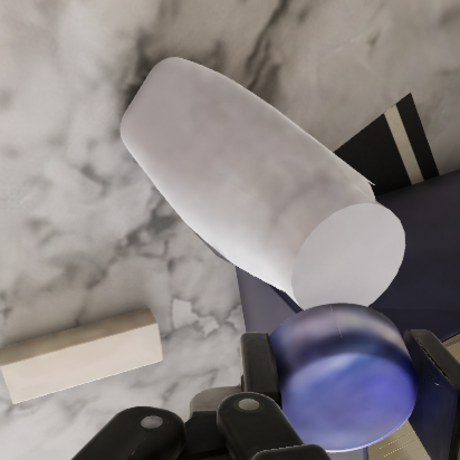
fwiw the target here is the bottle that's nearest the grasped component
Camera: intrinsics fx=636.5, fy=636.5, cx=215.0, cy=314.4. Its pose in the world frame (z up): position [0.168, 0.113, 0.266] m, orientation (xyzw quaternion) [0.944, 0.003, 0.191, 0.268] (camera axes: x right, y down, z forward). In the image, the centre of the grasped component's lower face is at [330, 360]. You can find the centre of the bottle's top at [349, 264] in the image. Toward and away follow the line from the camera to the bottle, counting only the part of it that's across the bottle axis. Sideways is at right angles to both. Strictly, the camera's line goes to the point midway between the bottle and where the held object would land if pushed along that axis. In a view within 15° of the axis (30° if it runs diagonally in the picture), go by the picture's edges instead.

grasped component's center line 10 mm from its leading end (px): [336, 386]
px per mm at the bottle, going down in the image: 3.7
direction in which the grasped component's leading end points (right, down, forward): [-0.01, -0.62, 0.79]
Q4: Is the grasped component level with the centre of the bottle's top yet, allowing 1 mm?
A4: no
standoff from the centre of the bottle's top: 16.5 mm
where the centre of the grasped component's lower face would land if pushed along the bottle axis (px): [301, 327]
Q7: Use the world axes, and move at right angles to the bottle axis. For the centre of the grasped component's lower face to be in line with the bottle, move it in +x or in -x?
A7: +x
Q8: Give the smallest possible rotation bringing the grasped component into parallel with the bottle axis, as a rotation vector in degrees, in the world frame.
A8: [-8, 19, 0]
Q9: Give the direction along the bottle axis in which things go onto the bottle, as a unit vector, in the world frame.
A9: [0.00, 0.00, -1.00]
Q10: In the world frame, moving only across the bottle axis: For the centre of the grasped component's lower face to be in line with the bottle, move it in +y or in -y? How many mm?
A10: 19.4 mm +y
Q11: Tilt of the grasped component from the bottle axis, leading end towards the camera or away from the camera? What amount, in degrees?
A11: 10° away
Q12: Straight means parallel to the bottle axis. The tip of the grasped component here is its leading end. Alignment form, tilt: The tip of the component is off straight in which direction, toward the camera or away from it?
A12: The tip is off straight by 10° away from the camera.
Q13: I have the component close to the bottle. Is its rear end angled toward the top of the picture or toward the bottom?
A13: Bottom
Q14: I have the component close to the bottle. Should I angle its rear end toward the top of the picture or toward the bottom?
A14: Top
